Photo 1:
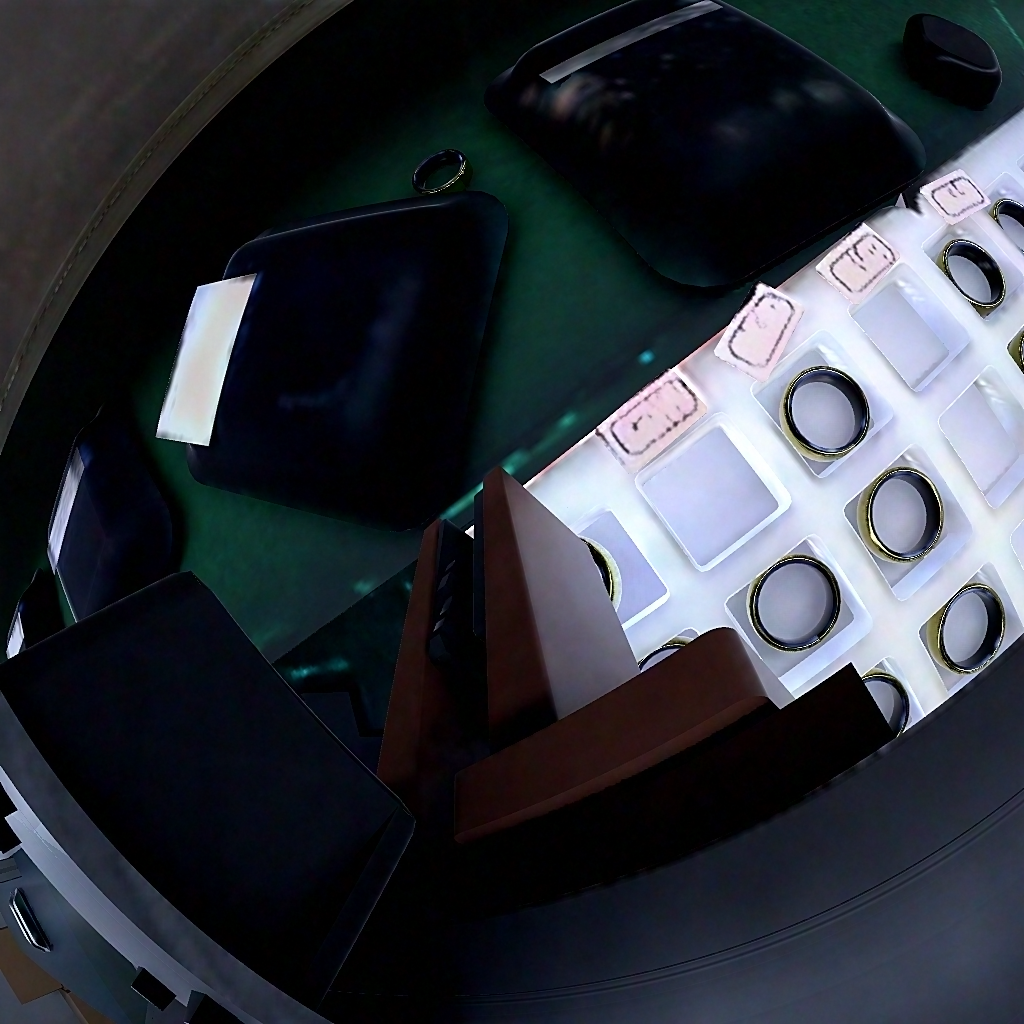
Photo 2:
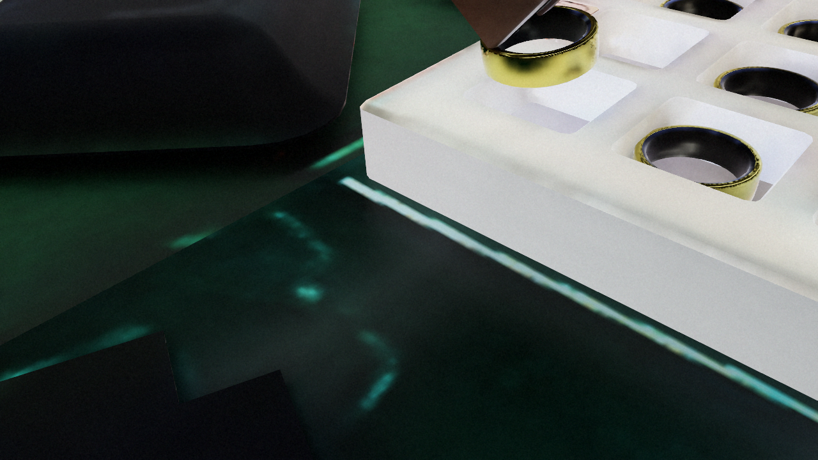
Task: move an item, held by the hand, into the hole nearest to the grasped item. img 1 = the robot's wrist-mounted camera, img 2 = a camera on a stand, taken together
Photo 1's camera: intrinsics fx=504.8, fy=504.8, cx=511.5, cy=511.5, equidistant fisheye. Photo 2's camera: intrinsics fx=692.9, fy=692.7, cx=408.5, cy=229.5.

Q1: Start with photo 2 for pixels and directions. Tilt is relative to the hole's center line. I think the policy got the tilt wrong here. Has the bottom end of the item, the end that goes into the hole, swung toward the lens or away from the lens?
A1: away

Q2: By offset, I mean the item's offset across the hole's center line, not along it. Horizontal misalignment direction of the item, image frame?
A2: left

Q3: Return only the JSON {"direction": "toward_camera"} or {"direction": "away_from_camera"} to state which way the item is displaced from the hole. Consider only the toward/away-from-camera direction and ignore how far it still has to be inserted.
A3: {"direction": "toward_camera"}

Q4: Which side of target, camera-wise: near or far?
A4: Near.

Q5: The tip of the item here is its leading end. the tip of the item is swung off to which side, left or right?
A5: right
